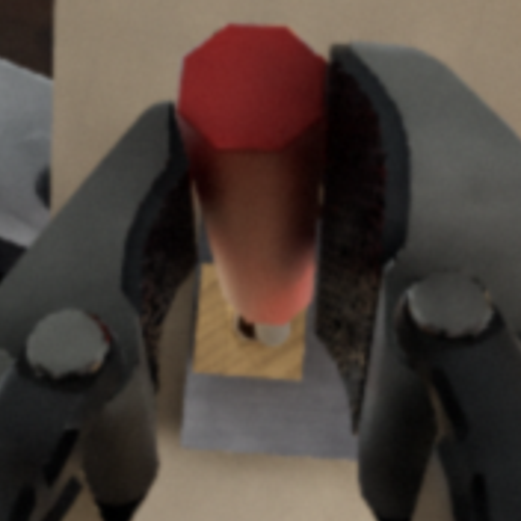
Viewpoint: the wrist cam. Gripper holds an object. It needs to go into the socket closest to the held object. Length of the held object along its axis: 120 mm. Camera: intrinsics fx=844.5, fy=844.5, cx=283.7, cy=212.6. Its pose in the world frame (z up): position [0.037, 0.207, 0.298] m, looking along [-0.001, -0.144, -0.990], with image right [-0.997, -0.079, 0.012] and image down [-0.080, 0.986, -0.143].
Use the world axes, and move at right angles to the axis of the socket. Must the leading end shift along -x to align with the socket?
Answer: No
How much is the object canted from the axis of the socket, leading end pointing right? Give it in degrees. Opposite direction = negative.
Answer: 1
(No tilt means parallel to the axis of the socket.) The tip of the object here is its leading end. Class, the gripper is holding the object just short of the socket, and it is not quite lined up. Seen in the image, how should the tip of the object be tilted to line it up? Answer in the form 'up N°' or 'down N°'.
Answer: up 14°
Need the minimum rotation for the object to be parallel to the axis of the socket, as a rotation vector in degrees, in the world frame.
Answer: [-14, -2, 0]
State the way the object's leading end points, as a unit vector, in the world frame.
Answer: [-0.04, 0.23, -0.97]
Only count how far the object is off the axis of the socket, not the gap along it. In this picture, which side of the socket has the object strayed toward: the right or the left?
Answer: It has strayed toward the right.
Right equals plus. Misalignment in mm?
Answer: 5.9 mm
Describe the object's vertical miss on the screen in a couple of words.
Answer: Too far down
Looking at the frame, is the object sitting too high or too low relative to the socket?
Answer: Too low
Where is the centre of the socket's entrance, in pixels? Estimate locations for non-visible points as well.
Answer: (251, 321)
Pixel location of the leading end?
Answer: (272, 330)
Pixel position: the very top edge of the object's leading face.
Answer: (272, 313)
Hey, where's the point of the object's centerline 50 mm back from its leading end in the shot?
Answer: (267, 267)
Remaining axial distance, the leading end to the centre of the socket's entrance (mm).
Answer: Can't tell exactly from nearly end-on: roughly 10 to 35 mm. A look from the side would help.
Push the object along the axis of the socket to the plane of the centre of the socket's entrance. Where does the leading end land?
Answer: (272, 330)
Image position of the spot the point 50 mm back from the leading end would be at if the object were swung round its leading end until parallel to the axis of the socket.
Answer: (272, 328)
